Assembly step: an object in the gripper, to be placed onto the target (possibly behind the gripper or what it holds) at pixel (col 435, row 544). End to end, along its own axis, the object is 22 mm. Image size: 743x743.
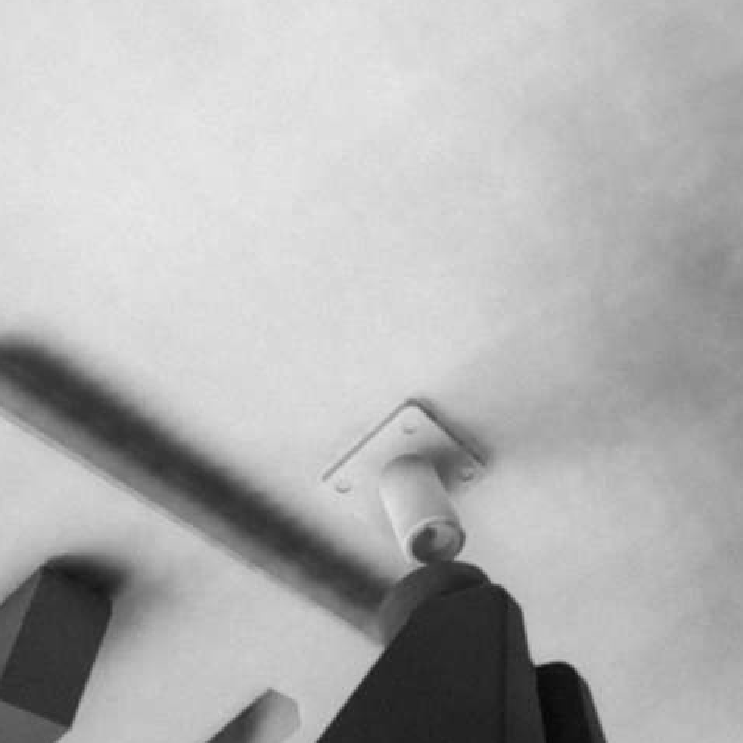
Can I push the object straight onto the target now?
No. Swing the object's tail end 3.3° to the left, pivoting on its leading end. Shift the object 3.0 mm to the right and 2.1 mm nearer to the camera. Then guide it straight on.
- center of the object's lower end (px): (435, 607)
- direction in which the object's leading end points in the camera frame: [-0.38, -0.50, 0.78]
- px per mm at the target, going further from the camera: 6.0
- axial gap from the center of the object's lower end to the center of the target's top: 8.2 mm
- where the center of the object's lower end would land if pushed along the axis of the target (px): (418, 565)
